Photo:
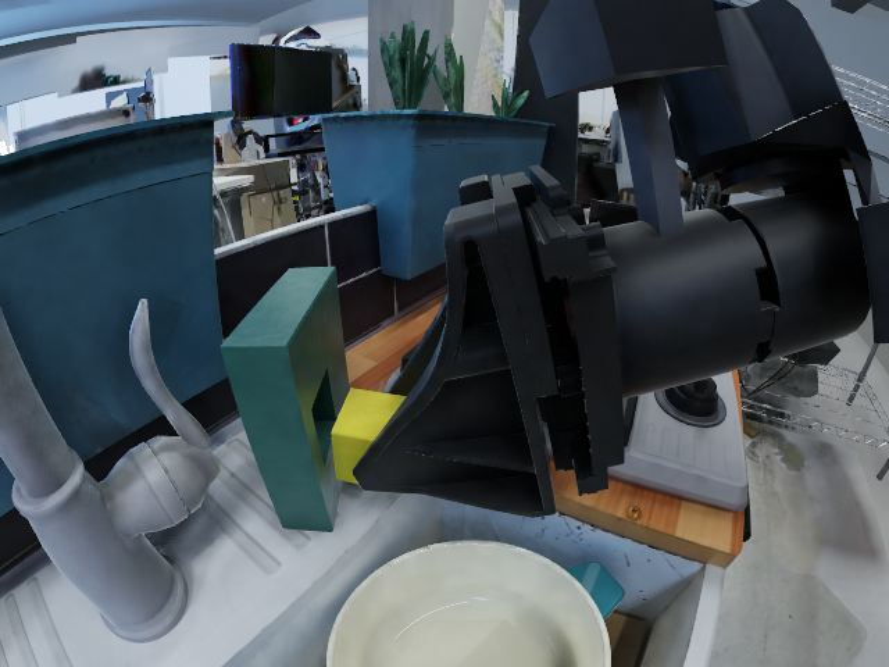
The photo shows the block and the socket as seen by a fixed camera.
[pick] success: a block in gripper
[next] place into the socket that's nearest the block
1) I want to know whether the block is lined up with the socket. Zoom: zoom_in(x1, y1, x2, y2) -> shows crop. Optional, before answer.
zoom_in(190, 320, 430, 560)
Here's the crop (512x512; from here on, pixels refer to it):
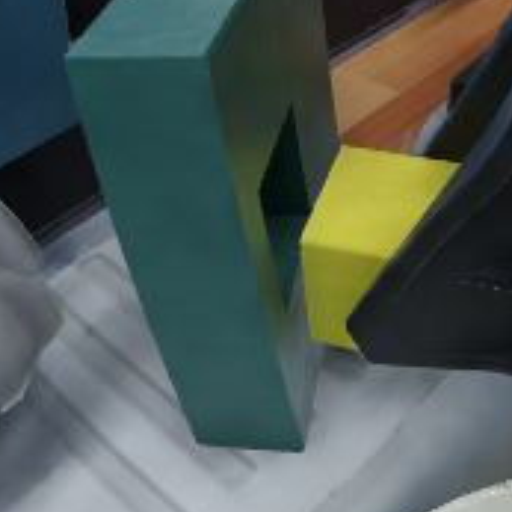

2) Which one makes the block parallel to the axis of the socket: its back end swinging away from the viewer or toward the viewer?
away

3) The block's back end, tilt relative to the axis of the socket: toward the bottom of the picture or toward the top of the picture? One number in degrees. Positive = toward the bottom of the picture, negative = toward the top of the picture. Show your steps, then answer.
Leading end at (325, 243)
10 mm back along its center line: (373, 251)
If it were straight, that would be at (374, 244)
The difference has a component of 7.6 px toward the bottom of the picture
At about 4.94 px/mm, that's 7.6 / 4.94 = 1.5 mm
Its back end leans asin(1.5 / 10) = 9° that way, so its leading end points toward the top of the picture
Answer: 9

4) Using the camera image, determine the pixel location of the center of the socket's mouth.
(287, 205)

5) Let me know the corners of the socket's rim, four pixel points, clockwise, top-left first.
(291, 100), (311, 216), (285, 313), (257, 191)

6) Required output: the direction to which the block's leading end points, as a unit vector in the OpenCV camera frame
[-0.99, -0.13, 0.03]

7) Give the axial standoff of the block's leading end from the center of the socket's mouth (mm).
6.1 mm

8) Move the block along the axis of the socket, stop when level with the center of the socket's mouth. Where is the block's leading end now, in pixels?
(296, 242)
